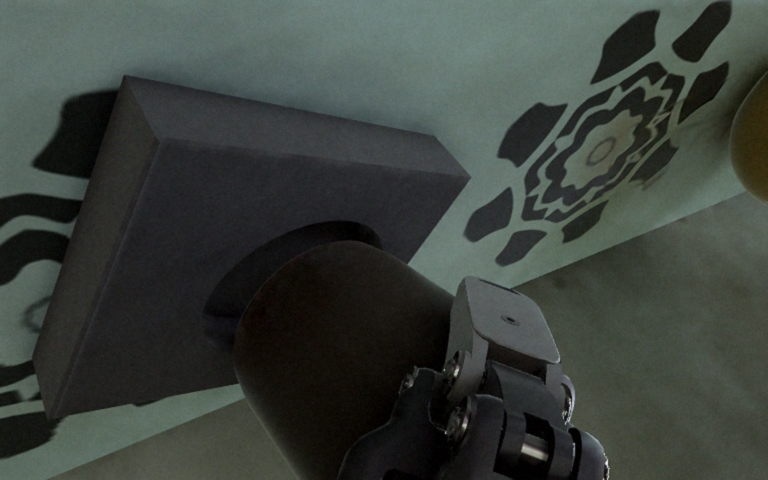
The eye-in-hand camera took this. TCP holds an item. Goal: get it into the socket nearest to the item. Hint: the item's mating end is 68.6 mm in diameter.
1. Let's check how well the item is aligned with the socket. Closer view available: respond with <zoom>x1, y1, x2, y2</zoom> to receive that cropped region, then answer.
<zoom>130, 50, 560, 480</zoom>
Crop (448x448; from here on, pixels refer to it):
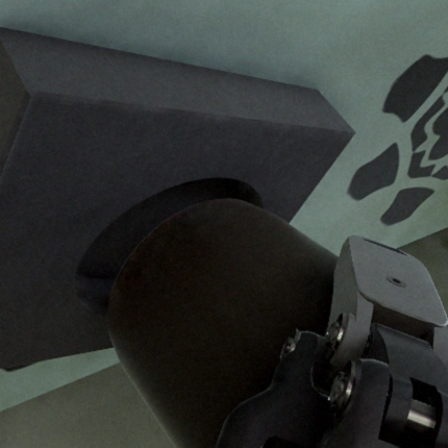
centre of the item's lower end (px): (192, 280)
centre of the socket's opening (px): (175, 252)
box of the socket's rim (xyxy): [75, 177, 263, 316]
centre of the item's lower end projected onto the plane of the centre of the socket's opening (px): (175, 251)
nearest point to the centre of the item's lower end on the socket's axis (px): (192, 281)
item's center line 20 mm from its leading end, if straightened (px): (220, 329)
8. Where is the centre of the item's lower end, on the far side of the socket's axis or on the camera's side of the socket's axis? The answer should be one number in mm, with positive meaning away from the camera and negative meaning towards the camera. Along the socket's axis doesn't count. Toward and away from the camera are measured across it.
-0.3
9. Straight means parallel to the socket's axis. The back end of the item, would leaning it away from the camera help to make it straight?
Yes
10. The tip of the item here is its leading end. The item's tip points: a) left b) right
a
